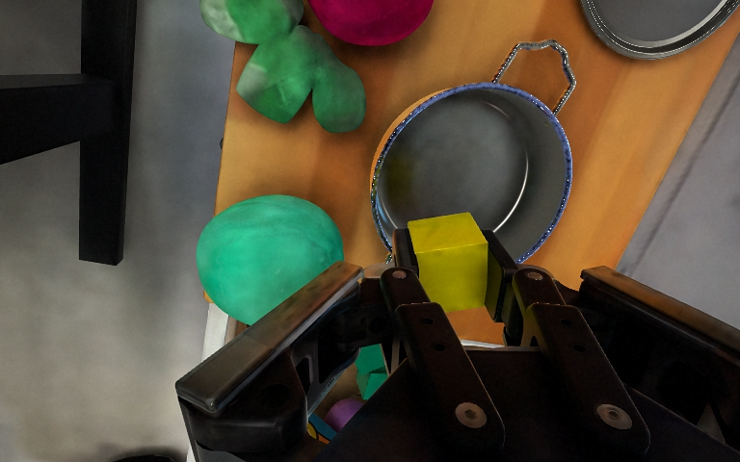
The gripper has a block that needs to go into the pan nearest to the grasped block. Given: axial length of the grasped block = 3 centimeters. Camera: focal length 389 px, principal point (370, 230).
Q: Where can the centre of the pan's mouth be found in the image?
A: (474, 193)
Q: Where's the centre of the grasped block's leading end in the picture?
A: (439, 245)
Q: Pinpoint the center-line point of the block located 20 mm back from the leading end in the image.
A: (450, 267)
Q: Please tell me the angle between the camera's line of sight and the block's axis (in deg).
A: 29
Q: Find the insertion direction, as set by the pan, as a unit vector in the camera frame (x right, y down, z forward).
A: [-0.13, -0.38, 0.92]
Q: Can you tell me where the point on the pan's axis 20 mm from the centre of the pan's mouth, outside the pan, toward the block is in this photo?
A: (491, 206)
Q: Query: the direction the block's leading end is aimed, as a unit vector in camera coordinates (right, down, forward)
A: [-0.06, -0.41, 0.91]
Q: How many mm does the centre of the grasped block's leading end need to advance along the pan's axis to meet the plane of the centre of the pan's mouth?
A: 18.0 mm
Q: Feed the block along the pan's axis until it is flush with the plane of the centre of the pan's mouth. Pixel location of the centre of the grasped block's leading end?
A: (428, 230)
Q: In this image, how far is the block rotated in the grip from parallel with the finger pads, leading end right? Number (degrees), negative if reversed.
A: -3
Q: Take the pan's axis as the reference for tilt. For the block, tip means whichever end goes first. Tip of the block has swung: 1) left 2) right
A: 2
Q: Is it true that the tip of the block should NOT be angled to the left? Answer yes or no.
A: no
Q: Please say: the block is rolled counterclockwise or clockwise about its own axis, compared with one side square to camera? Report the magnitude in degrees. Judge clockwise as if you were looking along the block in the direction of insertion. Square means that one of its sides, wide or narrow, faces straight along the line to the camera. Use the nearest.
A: 21° clockwise
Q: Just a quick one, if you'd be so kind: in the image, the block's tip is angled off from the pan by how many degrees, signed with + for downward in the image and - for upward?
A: -2°
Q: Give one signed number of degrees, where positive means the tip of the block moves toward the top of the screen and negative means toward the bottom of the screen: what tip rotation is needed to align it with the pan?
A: -2
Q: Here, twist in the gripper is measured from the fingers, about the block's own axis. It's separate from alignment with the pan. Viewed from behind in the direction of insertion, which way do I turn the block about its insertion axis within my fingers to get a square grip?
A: Clockwise
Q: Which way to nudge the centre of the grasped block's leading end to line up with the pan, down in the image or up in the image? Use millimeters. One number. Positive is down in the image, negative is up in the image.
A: -17.8
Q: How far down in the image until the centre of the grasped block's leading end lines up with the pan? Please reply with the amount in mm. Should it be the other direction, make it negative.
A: -17.8
